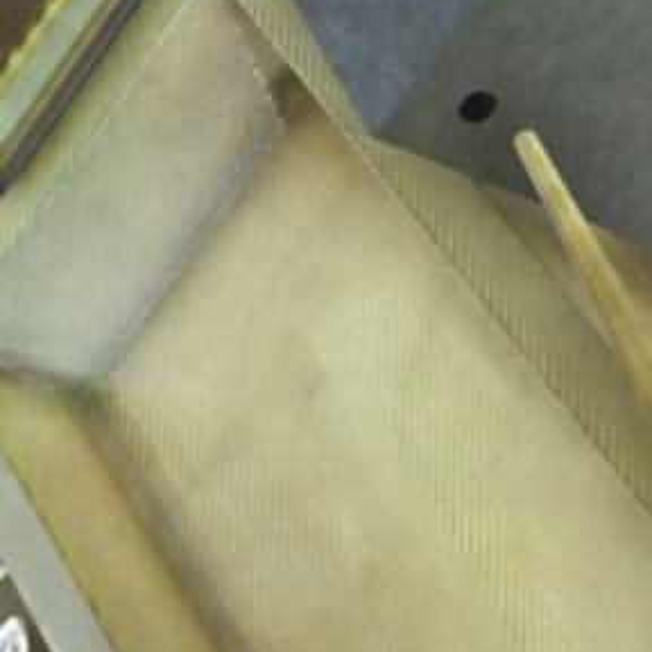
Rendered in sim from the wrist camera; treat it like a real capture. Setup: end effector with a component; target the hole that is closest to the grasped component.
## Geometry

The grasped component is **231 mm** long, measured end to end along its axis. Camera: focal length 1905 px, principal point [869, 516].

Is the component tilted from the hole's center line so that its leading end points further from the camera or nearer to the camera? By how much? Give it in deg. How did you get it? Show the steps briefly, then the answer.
If it were straight, the component would be seen about 48° from end-on
It's seen about 49° from end-on
Its rear end leans 49 - 48 = 1° further from the camera, so its leading end points nearer to the camera
So: nearer, 1 degree

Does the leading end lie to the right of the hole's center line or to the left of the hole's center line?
right

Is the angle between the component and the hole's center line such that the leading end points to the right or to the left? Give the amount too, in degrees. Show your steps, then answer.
Leading end at [524, 138]
30 mm back along its center line: [613, 305]
If it were straight, that would be at [624, 298]
The difference has a component of 13.2 px to the left
At about 8.12 px/mm, that's 13.2 / 8.12 = 1.6 mm
Its rear end leans asin(1.6 / 30) = 3° that way, so its leading end points to the right
So: right, 3 degrees

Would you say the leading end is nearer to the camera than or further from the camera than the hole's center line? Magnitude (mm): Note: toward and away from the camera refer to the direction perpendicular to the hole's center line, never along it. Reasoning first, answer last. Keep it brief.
Leading end at [524, 138], hole at [477, 107]
Gap along the axis ≈ 10.1 mm
Pushed straight in, it lands at [493, 88]
Its miss has a component of 7.5 px nearer to the camera
Scale that way ≈ 5.35 px/mm
Offset = 7.5 / 5.35 = 1.4 mm
So: nearer, 1.4 mm
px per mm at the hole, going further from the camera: 5.3
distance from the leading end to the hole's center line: 3.4 mm
